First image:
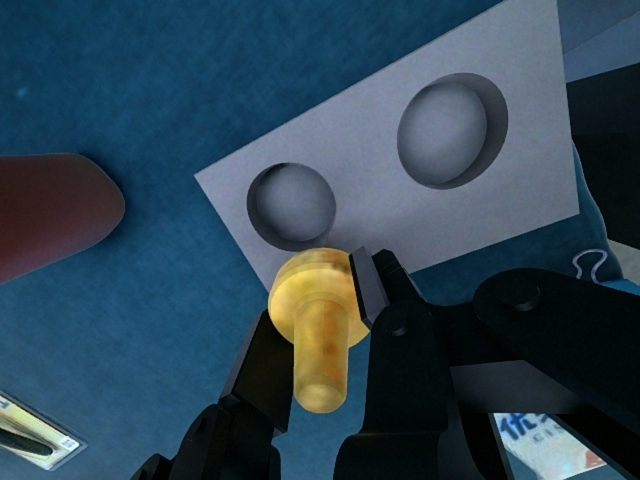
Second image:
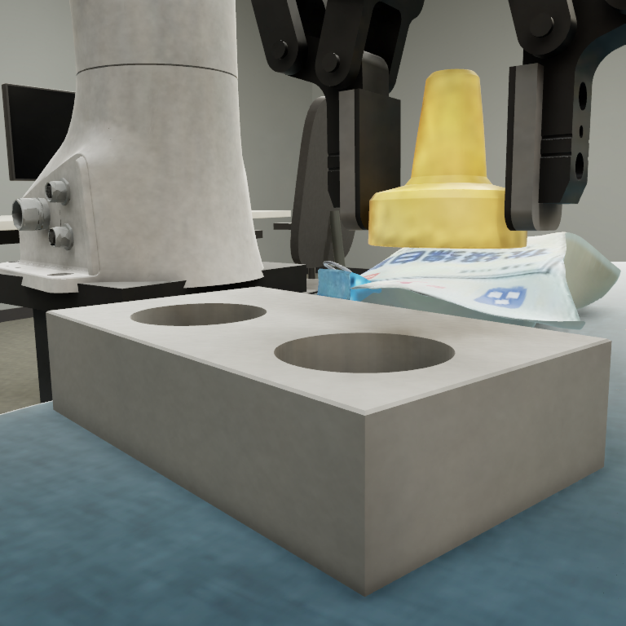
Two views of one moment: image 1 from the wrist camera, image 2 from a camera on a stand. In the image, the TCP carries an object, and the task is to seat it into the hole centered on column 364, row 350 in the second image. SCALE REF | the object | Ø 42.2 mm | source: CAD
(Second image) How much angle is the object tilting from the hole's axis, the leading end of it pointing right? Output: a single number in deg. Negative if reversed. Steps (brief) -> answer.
Leading end at [446, 247]
30 mm back along its center line: [447, 132]
If it were straight, that would be at [448, 132]
The difference has a component of 0.5 px left
At about 3.88 px/mm, that's 0.5 / 3.88 = 0.1 mm
Its back end leans asin(0.1 / 30) = 0° that way
Answer: 0

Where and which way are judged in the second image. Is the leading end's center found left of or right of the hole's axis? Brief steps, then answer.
Leading end at [446, 247], hole at [364, 350]
Gap along the axis ≈ 22.7 mm
Pushed straight in, it lands at [444, 329]
Its miss has a component of 79.8 px right
Scale that way ≈ 3.92 px/mm
Offset = 79.8 / 3.92 = 20.4 mm
Answer: Right

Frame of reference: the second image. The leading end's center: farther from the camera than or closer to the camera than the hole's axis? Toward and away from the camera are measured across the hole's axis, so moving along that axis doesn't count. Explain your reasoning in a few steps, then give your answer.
The second image: leading end at [446, 247], hole at [364, 350]
The first image: leading end at [323, 291], hole at [290, 210]
Let g be the gap along the axis, d the offset away from the second image's camera, and s the offset to the right in the second image
s ≈ 20.4 mm
In the second image it looks 27.8 mm out along the axis: 0.98 g + 0.22 d - 0.01 s = 27.8
In the first image it looks 31.4 mm across the axis (right is positive): 0.97 d + 0.25 s = 31.4
Solving: g = 22.5 mm, d = 27.1 mm
Answer: Farther

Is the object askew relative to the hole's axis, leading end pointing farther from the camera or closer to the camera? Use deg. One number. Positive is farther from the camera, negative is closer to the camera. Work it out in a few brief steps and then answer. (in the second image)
If it were straight, the object would be seen about 86° from end-on
It's seen about 87° from end-on
Its back end leans 87 - 86 = 1° farther from the camera, so its leading end points closer to the camera
Answer: -1
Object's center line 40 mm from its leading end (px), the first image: [317, 376]
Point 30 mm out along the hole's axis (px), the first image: [275, 231]
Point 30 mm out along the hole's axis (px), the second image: [364, 224]
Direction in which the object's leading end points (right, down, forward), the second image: [0.01, 0.99, 0.15]
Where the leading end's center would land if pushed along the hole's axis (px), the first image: [325, 266]
